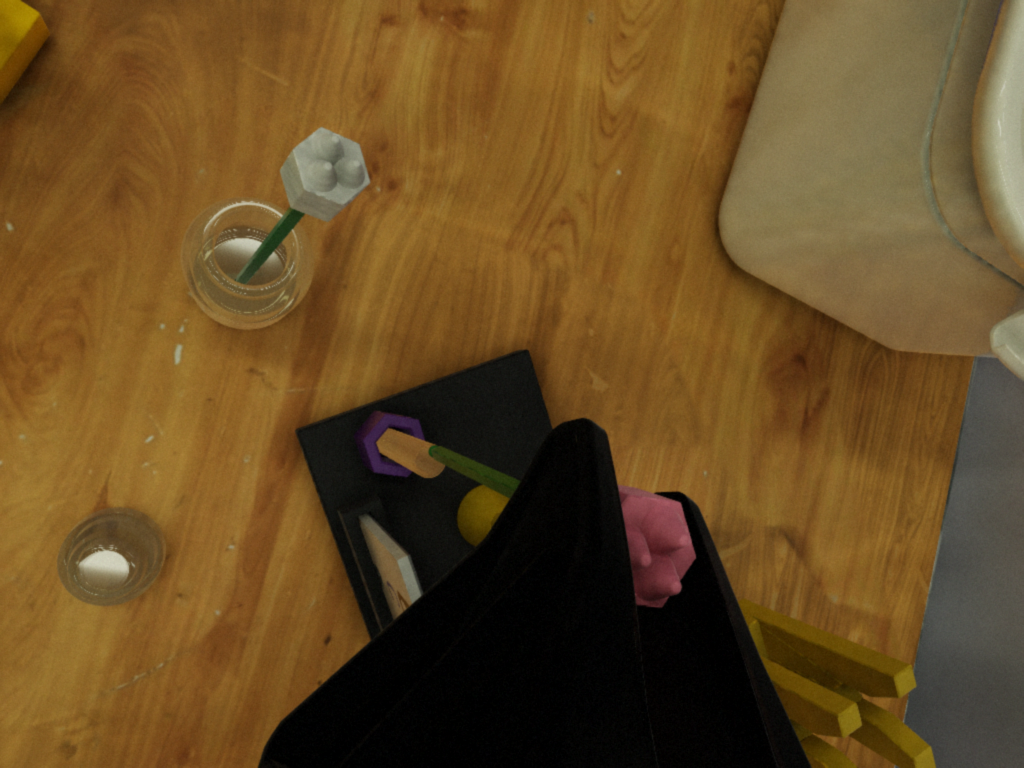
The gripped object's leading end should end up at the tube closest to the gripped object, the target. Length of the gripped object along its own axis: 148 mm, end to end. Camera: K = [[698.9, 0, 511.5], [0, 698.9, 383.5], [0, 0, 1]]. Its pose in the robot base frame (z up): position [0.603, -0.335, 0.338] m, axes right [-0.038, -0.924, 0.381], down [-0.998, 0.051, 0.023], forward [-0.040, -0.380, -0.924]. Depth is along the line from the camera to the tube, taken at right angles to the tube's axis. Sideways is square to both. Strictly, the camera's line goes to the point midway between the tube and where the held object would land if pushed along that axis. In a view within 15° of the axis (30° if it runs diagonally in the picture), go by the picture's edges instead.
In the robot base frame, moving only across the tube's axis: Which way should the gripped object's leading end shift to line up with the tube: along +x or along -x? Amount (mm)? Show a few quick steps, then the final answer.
Move toward the bottom of the picture ≈ 3.9 mm, along [-0.89, 0.46, 0.00]
Move to the far side ≈ 1.5 mm, along [-0.46, -0.89, 0.00]
x: 3.9 × -0.89 + 1.5 × -0.46 = -4.2 mm
So: 4.2 mm -x

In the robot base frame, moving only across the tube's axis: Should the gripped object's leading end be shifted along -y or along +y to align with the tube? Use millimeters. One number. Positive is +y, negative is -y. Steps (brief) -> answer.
Move toward the bottom of the picture ≈ 3.9 mm, along [-0.89, 0.46, 0.00]
Move to the far side ≈ 1.5 mm, along [-0.46, -0.89, 0.00]
y: 3.9 × 0.46 + 1.5 × -0.89 = 0.5 mm
So: 0.5

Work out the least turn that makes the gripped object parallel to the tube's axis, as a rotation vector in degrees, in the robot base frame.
[1, 1, 0]

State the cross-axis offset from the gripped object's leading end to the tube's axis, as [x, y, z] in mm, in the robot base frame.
[-4.2, 0.4, 0.0]

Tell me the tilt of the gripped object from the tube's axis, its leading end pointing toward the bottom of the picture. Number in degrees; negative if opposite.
-1

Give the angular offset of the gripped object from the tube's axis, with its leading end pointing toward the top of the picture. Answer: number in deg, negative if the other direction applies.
1

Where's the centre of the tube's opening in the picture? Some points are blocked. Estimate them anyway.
[429, 461]

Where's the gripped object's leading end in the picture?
[433, 450]

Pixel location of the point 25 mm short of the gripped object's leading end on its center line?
[453, 460]

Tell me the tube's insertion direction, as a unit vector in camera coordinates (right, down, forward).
[-0.38, -0.02, 0.92]

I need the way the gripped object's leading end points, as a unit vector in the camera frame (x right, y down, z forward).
[-0.37, -0.04, 0.93]

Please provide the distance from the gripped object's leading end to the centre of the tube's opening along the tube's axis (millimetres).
3.6

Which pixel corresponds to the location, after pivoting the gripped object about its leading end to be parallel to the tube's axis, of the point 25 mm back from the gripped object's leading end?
[454, 459]

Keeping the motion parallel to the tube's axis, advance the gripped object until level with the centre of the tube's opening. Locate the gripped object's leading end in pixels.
[430, 449]
